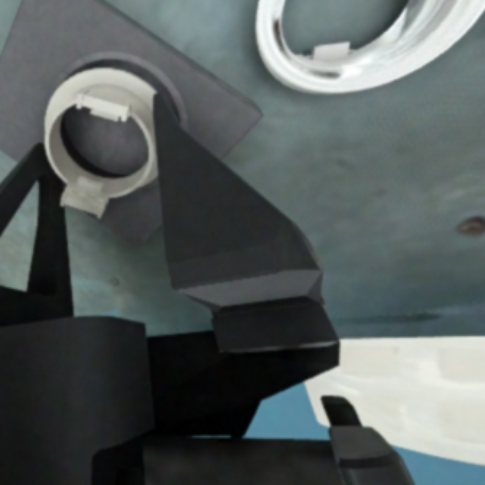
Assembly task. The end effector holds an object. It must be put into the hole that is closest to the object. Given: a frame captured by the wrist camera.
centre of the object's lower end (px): (107, 134)
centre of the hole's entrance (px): (112, 127)
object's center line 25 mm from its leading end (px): (92, 159)
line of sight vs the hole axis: 25°
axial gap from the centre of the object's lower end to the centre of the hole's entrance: 2.9 mm
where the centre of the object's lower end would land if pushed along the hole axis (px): (109, 132)
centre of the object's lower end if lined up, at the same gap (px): (110, 129)
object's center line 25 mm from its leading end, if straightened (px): (87, 155)
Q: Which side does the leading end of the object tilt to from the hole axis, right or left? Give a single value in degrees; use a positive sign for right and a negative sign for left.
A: -4
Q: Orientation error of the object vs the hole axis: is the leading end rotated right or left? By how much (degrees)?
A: left, 4°
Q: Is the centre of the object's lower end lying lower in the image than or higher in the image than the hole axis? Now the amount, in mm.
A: lower, 2.3 mm
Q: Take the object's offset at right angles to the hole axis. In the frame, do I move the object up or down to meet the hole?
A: up
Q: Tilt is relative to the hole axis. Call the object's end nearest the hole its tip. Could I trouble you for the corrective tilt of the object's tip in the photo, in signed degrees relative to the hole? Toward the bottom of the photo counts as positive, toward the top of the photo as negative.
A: +3°
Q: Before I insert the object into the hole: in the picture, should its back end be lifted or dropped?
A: Lifted
